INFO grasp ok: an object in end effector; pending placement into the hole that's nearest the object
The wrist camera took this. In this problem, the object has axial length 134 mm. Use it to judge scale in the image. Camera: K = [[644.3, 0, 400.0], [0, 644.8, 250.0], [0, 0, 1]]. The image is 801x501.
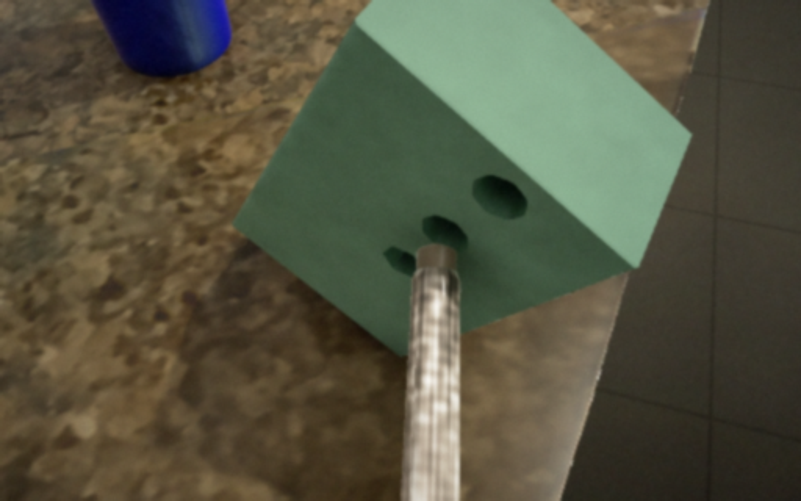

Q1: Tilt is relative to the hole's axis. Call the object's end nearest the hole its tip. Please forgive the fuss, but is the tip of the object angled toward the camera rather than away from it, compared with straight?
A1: Yes
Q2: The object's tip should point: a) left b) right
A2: b
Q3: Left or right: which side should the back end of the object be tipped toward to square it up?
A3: Left
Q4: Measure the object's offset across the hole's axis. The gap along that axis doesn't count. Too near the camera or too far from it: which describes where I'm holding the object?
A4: Too far from it.
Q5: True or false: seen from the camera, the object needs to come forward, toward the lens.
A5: True
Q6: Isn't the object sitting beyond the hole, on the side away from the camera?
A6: Yes
